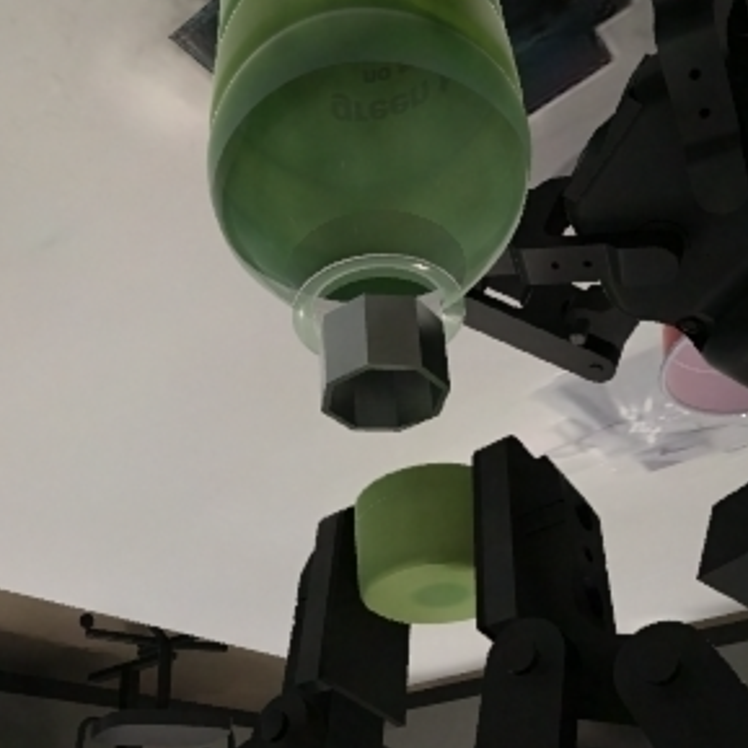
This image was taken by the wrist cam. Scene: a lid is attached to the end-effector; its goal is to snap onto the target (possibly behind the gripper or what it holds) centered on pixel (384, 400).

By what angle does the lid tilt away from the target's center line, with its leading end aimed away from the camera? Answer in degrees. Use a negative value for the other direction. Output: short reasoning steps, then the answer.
If it were straight, the lid would be seen about 65° from end-on
It's seen about 60° from end-on
Its tail end leans 65 - 60 = 5° closer to the camera, so its leading end points farther from the camera
So: 5

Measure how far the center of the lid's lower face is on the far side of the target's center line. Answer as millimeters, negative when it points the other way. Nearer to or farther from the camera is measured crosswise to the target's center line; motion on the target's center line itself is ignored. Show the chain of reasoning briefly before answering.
Leading end at (433, 506), target at (384, 400)
Gap along the axis ≈ 16.3 mm
Pushed straight on, it lands at (426, 429)
Its miss has a component of 32.3 px farther from the camera
Scale that way ≈ 2.77 px/mm
Offset = 32.3 / 2.77 = 11.7 mm
So: 11.7

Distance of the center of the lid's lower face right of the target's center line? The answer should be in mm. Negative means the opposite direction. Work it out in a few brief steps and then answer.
Leading end at (433, 506), target at (384, 400)
Gap along the axis ≈ 16.3 mm
Pushed straight on, it lands at (426, 429)
Its miss has a component of 38.9 px right
Scale that way ≈ 5.37 px/mm
Offset = 38.9 / 5.37 = 7.2 mm
So: 7.2
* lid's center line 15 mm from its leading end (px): (440, 580)
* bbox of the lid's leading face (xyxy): [354, 463, 512, 542]
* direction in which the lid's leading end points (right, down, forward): [-0.04, -0.86, 0.50]
